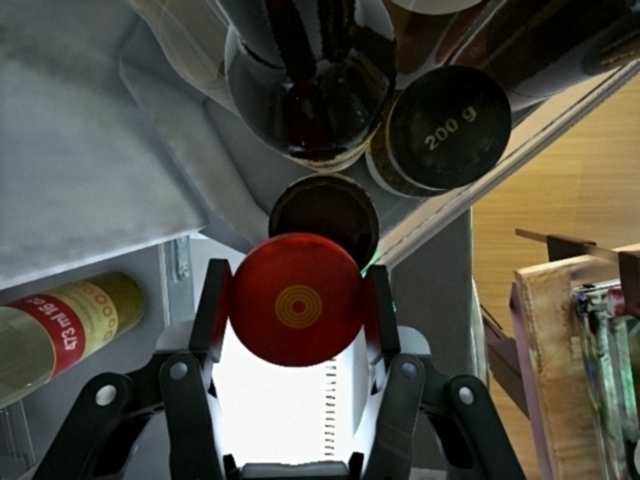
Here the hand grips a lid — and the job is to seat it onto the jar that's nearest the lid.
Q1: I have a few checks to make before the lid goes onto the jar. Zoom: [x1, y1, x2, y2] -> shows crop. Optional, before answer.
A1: [150, 160, 440, 450]
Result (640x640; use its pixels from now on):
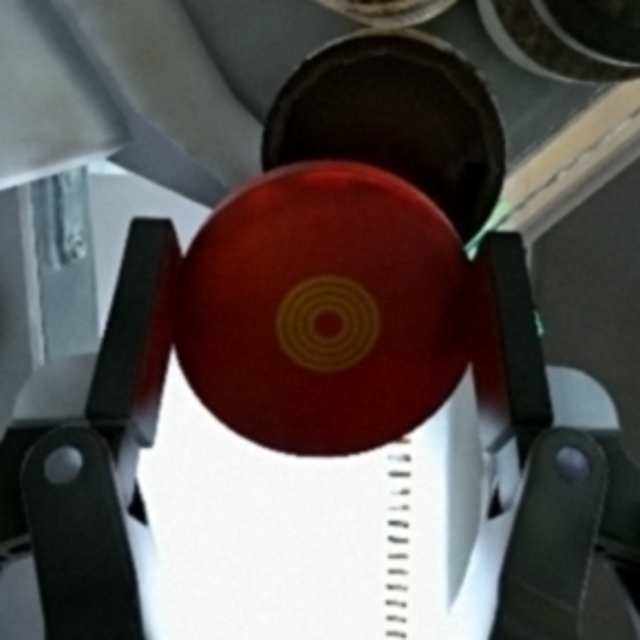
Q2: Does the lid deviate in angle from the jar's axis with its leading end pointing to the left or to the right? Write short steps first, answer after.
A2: Leading end at (327, 302)
10 mm back along its center line: (328, 322)
If it were straight, that would be at (319, 320)
The difference has a component of 8.3 px to the right
At about 4.84 px/mm, that's 8.3 / 4.84 = 1.7 mm
Its tail end leans asin(1.7 / 10) = 10° that way, so its leading end points to the left
So: Left
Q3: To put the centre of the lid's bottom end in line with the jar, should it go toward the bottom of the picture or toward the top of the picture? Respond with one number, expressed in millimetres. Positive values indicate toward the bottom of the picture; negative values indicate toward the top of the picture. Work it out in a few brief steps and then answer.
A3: Leading end at (327, 302), jar at (379, 164)
Gap along the axis ≈ 23.5 mm
Pushed straight on, it lands at (342, 269)
Its miss has a component of 105.8 px toward the bottom of the picture
Scale that way ≈ 3.87 px/mm
Offset = 105.8 / 3.87 = 27.3 mm
So: -27.3
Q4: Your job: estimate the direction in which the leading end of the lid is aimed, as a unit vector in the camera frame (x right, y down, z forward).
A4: [-0.08, -0.21, 0.97]
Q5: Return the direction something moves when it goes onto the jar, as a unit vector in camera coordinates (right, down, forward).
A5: [0.09, -0.17, 0.98]
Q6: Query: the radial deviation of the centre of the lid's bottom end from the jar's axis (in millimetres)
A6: 28.9
